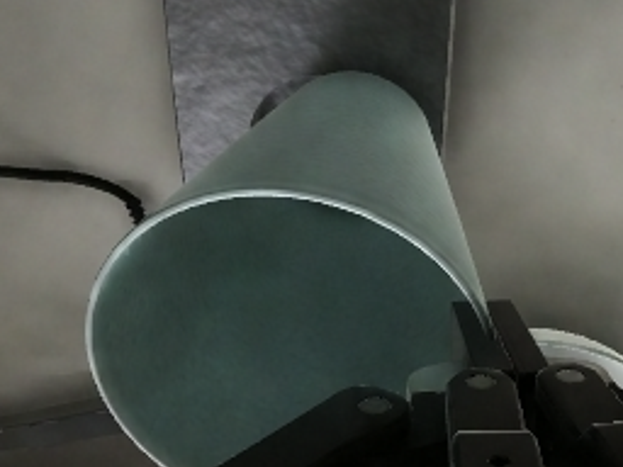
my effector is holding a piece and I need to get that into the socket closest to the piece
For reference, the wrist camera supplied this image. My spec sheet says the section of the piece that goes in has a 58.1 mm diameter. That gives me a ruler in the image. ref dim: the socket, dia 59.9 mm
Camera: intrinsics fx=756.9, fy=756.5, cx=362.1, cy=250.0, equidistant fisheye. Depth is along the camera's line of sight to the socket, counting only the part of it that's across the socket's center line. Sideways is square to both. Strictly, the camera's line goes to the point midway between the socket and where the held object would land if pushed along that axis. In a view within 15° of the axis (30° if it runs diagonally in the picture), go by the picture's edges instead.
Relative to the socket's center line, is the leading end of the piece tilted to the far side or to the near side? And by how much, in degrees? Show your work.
If it were straight, the piece would be seen about 30° from end-on
It's seen about 23° from end-on
Its rear end leans 30 - 23 = 7° to the near side, so its leading end points to the far side
=> 7 degrees to the far side

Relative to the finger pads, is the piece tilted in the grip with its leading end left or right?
right

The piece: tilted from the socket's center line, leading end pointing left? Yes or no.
yes

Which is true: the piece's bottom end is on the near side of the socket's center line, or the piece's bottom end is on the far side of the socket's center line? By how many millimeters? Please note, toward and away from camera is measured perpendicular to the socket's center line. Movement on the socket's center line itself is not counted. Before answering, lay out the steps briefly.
Leading end at [353, 145], socket at [326, 150]
Gap along the axis ≈ 5.0 mm
Pushed straight in, it lands at [355, 139]
Its miss has a component of 23.2 px to the near side
Scale that way ≈ 2.38 px/mm
Offset = 23.2 / 2.38 = 9.7 mm
=> 9.7 mm to the near side
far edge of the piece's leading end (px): [323, 207]
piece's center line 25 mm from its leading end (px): [344, 174]
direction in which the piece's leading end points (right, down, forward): [0.10, -0.50, 0.86]
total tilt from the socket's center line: 8 degrees
